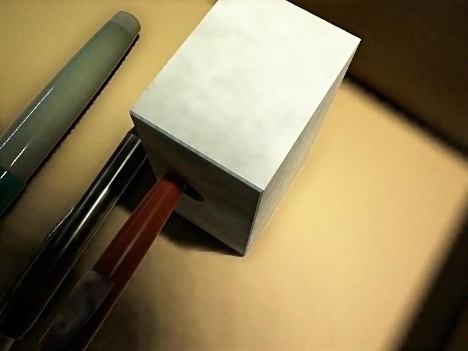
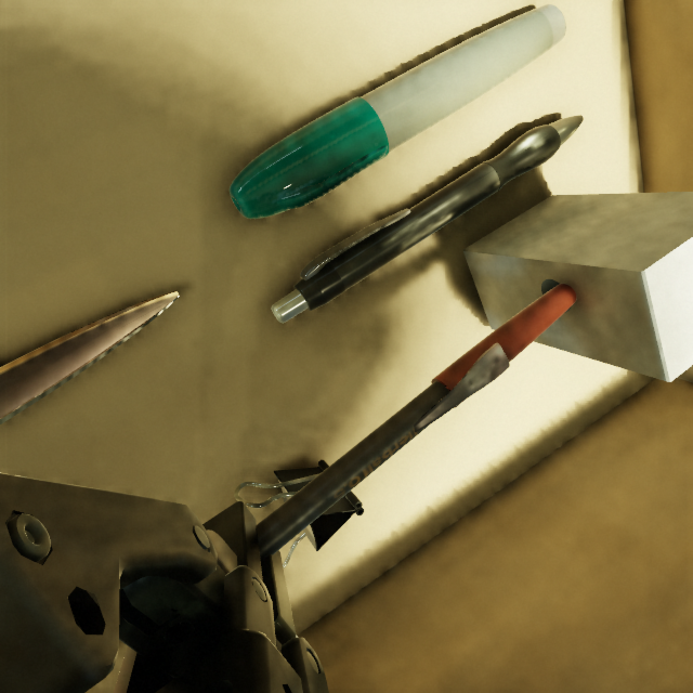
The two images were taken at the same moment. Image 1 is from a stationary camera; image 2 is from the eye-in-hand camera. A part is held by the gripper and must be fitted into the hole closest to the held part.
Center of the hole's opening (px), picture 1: [186, 189]
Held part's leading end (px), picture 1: [175, 179]
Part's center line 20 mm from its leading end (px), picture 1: [137, 235]
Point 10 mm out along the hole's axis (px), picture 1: [168, 215]
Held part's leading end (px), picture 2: [567, 292]
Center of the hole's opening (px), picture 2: [555, 296]
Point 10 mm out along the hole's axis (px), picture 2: [533, 310]
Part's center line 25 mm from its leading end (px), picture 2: [514, 335]
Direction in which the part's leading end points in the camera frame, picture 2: [0.77, -0.57, 0.29]
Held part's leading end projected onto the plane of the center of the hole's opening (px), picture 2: [569, 291]
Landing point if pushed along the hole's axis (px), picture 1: [177, 177]

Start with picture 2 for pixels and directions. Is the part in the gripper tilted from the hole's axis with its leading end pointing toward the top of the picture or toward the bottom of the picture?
Up

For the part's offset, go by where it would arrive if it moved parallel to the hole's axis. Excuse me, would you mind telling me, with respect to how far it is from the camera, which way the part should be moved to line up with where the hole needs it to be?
Farther from the camera

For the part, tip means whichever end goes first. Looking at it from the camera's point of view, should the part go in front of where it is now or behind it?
behind

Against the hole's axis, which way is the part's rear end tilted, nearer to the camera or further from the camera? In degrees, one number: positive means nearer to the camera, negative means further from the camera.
2

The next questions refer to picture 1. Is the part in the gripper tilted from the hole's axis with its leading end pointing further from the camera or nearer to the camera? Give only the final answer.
Further
